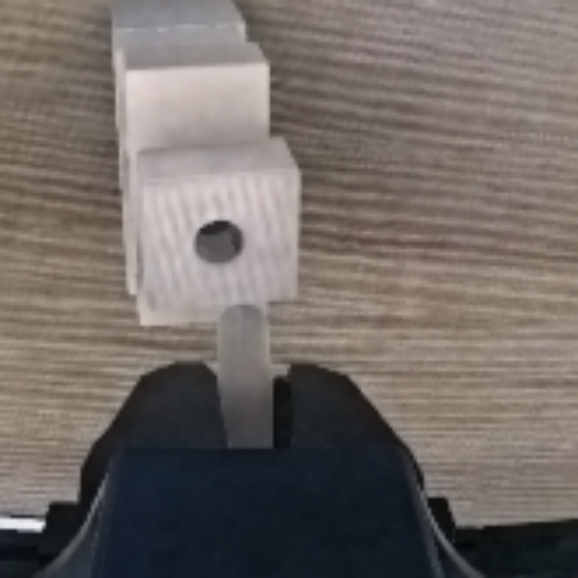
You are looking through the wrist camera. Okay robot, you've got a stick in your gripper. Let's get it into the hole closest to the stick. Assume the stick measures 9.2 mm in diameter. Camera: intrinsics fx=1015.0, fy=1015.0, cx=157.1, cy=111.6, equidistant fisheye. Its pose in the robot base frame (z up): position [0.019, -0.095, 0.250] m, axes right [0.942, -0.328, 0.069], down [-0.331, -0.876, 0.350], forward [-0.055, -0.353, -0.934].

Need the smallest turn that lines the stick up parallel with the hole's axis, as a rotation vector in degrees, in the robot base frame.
[2, 7, 0]

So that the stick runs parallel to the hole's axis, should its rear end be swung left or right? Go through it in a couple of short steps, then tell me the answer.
Leading end at (243, 323)
30 mm back along its center line: (246, 426)
If it were straight, that would be at (269, 423)
The difference has a component of 23.4 px left
At about 6.3 px/mm, that's 23.4 / 6.3 = 3.7 mm
Its rear end leans asin(3.7 / 30) = 7° that way, so its leading end points right
So: right

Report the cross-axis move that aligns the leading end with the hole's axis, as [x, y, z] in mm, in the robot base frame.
[0.2, 8.8, 0.0]

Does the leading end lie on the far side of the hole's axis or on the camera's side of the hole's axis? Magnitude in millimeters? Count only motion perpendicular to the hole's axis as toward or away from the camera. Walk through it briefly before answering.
Leading end at (243, 323), hole at (219, 243)
Gap along the axis ≈ 16.0 mm
Pushed straight in, it lands at (231, 280)
Its miss has a component of 38.7 px away from the camera
Scale that way ≈ 4.41 px/mm
Offset = 38.7 / 4.41 = 8.8 mm
So: 8.8 mm to the far side

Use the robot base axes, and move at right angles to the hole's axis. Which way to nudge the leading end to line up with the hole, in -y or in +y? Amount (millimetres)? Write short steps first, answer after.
Move right ≈ -0.5 mm, along [1.00, -0.08, 0.00]
Move away from the camera ≈ -8.8 mm, along [-0.08, -1.00, 0.00]
y: -0.5 × -0.08 + -8.8 × -1.0 = 8.8 mm
So: 8.8 mm +y

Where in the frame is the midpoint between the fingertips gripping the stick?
(245, 416)

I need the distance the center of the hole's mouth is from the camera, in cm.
19.7 cm

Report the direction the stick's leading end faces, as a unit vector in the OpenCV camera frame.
[0.06, -0.36, 0.93]

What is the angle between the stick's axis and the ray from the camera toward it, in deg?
33

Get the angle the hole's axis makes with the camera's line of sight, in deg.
29
